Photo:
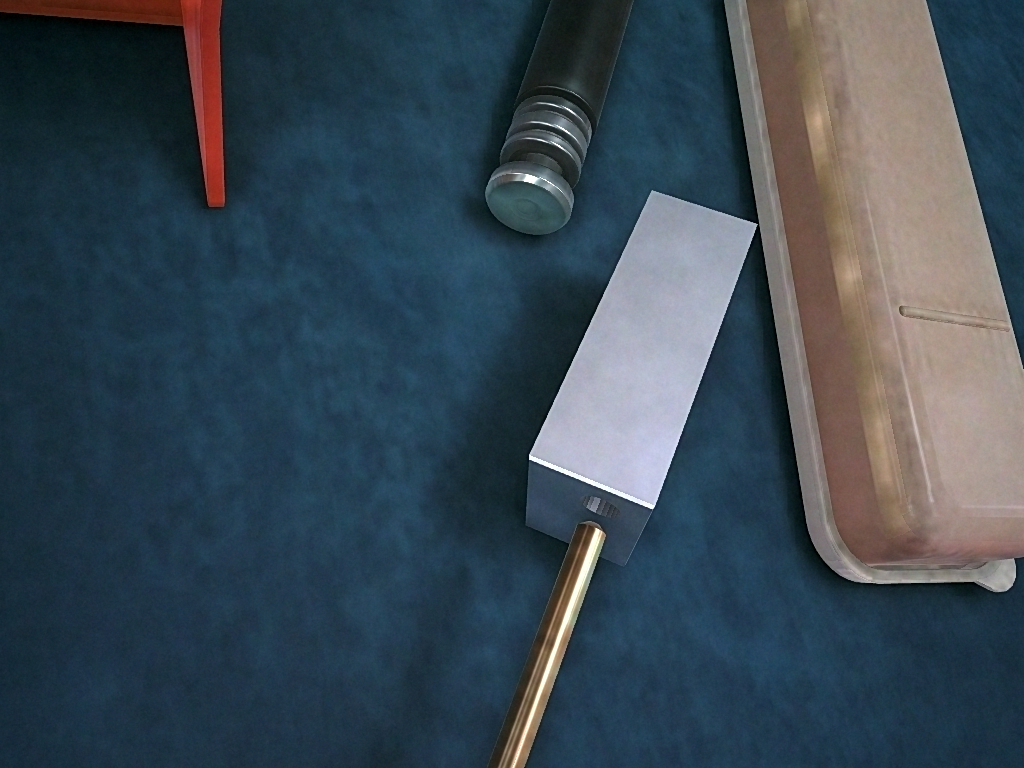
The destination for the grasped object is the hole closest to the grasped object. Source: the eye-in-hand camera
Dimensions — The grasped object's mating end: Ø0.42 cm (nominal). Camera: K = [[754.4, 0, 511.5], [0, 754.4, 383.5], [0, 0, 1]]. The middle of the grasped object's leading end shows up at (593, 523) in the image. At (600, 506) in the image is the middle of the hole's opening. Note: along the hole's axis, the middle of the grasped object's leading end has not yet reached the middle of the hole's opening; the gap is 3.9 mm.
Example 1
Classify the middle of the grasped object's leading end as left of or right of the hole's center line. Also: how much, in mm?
0.0 mm
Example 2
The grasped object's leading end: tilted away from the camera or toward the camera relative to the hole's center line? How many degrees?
4° toward
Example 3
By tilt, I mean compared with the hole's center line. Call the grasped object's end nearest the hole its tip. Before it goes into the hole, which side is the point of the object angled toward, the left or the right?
It's angled toward the left.
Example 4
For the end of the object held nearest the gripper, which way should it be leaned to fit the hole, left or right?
left
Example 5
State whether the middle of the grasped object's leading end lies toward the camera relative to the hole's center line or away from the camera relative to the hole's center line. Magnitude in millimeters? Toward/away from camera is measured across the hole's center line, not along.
3.5 mm toward
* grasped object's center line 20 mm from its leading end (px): (541, 667)
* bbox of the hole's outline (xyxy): [579, 495, 620, 517]
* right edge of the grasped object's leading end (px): (608, 529)
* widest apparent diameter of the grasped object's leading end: 31 px
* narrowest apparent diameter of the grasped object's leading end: 8 px
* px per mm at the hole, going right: 7.0
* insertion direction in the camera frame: [0.40, -0.80, 0.44]
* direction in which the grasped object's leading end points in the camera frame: [0.37, -0.84, 0.39]
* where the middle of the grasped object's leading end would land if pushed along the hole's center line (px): (603, 498)
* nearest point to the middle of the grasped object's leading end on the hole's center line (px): (590, 531)
